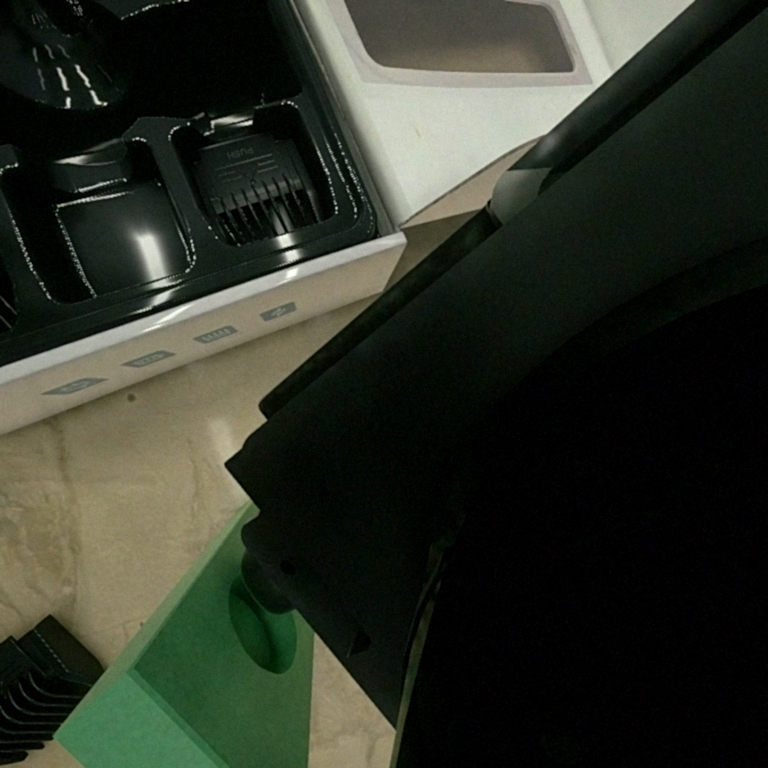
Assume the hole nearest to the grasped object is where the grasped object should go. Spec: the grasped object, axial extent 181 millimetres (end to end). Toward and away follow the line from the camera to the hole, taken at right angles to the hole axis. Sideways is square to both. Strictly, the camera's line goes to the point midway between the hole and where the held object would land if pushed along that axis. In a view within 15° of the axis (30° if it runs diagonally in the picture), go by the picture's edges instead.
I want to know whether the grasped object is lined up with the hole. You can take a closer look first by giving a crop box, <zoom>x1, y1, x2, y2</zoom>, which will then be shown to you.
<zoom>130, 470, 380, 720</zoom>
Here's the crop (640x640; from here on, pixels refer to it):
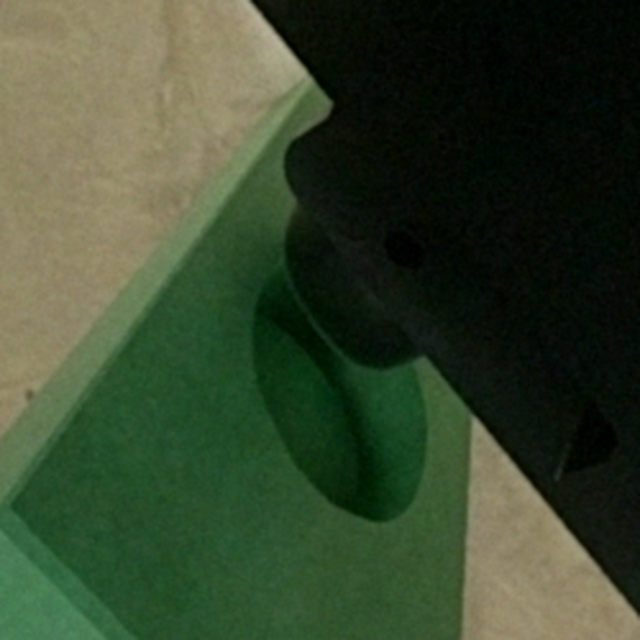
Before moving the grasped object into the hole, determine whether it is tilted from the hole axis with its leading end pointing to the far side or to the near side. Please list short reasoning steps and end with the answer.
If it were straight, the grasped object would be seen about 64° from end-on
It's seen about 70° from end-on
Its back end leans 70 - 64 = 6° to the far side, so its leading end points to the near side
Answer: near side
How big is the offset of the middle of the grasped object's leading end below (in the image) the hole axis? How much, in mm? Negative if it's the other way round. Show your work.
Leading end at (323, 298), hole at (345, 373)
Gap along the axis ≈ 2.1 mm
Pushed straight in, it lands at (310, 310)
Its miss has a component of 71.2 px toward the top of the picture
Scale that way ≈ 8.11 px/mm
Offset = 71.2 / 8.11 = 8.8 mm
Answer: -8.8
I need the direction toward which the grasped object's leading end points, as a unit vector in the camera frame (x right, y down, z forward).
[-0.76, 0.59, -0.28]
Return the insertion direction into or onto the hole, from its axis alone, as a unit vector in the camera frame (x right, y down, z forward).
[-0.76, 0.63, -0.18]
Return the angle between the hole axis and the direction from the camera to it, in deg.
63
